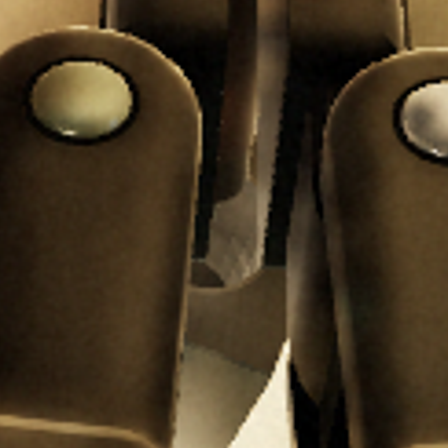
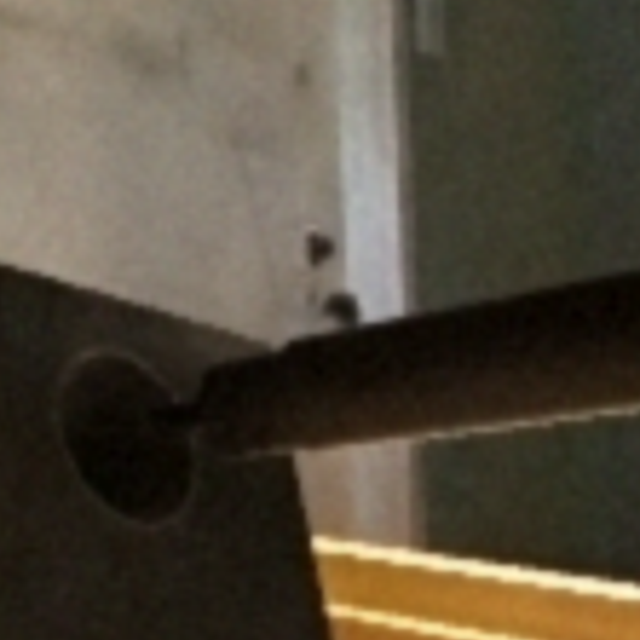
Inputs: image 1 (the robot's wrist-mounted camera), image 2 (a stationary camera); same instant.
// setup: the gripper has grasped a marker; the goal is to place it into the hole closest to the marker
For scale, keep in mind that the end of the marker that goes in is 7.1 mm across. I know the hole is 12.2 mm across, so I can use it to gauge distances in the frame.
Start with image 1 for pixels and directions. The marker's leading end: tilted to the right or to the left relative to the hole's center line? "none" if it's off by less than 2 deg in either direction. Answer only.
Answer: right
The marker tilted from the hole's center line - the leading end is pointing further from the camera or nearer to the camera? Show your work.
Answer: If it were straight, the marker would be seen about 25° from end-on
It's seen about 37° from end-on
Its rear end leans 37 - 25 = 12° further from the camera, so its leading end points nearer to the camera
Answer: nearer
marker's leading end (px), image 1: [205, 219]
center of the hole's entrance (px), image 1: [205, 224]
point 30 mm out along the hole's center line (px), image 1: [269, 71]
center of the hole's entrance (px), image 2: [129, 435]
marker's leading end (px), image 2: [147, 422]
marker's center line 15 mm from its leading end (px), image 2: [346, 389]
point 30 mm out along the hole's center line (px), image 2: [503, 234]
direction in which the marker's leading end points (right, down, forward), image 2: [-0.75, 0.23, 0.62]
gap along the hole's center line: 1.7 mm
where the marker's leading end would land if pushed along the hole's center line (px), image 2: [131, 431]
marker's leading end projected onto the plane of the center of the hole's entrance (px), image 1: [201, 226]
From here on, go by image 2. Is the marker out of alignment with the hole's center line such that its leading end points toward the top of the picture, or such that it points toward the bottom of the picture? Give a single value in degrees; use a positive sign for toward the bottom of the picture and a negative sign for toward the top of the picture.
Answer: -15
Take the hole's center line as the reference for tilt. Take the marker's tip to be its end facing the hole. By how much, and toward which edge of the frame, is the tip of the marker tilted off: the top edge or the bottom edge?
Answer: 15° toward the top edge
